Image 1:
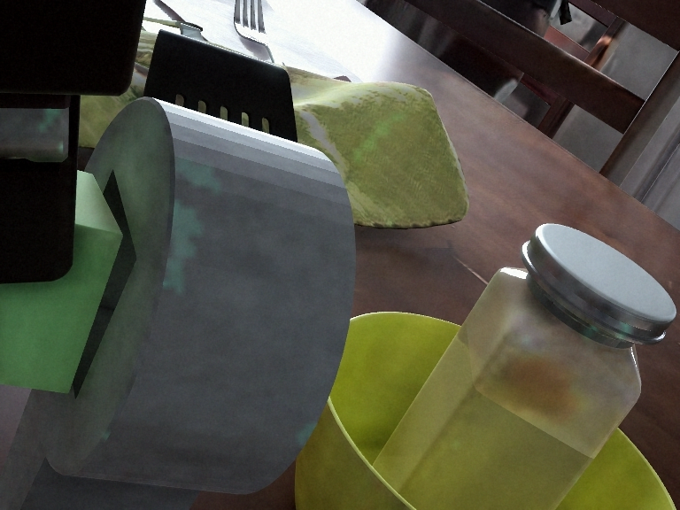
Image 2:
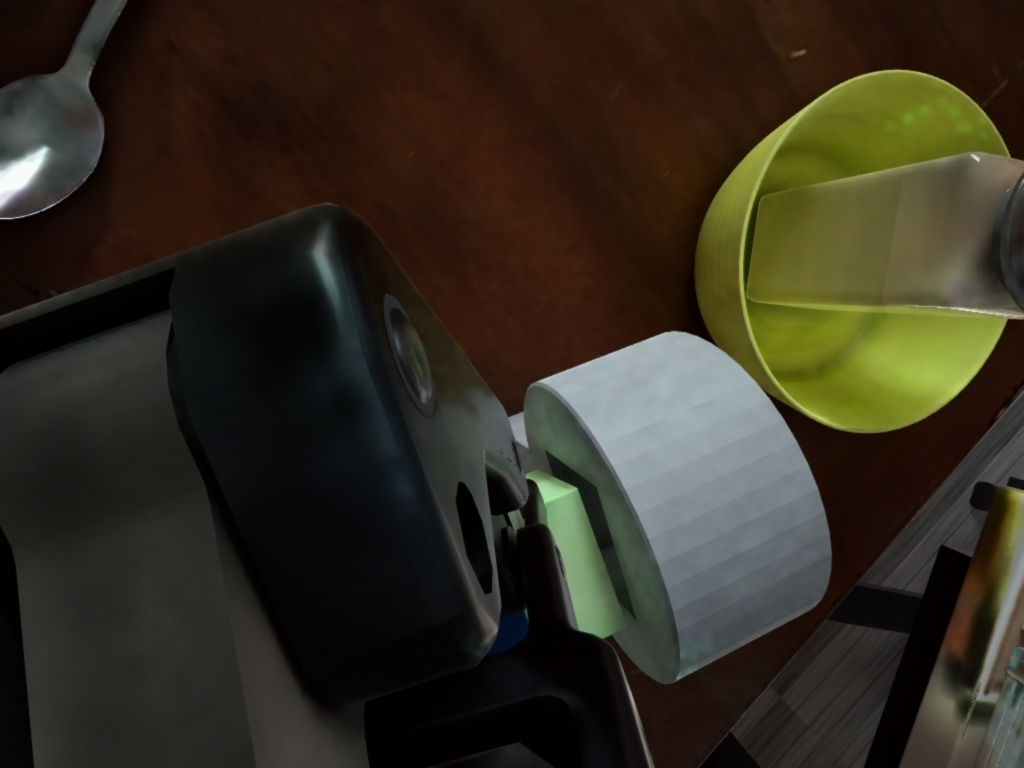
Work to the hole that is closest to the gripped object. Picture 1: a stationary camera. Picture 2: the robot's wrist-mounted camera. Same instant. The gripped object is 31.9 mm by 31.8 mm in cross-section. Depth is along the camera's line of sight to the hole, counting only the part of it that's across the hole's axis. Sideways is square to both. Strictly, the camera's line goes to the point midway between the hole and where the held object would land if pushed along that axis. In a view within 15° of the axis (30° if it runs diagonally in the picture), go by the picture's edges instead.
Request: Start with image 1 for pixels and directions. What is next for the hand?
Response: Turn the gripped object 10 degrees clockwise, as seen from its back end. Shift the gripped object 0.002 m further from the camera. Then push it straight in.

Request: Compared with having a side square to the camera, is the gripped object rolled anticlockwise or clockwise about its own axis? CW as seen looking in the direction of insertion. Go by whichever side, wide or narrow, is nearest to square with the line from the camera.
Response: clockwise

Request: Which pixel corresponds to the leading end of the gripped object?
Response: (81, 278)

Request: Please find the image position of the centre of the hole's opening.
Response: (94, 280)

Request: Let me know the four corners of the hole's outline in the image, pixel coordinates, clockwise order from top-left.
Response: (113, 168), (137, 258), (75, 400), (60, 298)

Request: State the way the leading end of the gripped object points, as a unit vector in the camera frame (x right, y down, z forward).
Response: [0.85, 0.21, 0.48]

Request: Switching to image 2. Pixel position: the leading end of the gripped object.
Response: (578, 540)

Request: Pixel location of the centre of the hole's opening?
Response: (586, 527)

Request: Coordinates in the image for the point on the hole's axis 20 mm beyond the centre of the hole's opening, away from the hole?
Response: (509, 562)

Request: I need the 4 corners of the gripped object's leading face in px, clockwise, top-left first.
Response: (537, 468), (577, 487), (628, 628), (579, 582)

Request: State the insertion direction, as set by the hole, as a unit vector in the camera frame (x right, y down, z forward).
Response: [0.91, -0.35, 0.22]

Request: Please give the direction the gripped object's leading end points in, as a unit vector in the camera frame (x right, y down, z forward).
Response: [0.91, -0.35, 0.21]

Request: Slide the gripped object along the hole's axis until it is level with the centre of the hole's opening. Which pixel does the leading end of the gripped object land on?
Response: (590, 535)

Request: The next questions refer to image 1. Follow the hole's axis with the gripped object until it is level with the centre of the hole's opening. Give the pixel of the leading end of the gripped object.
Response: (97, 282)
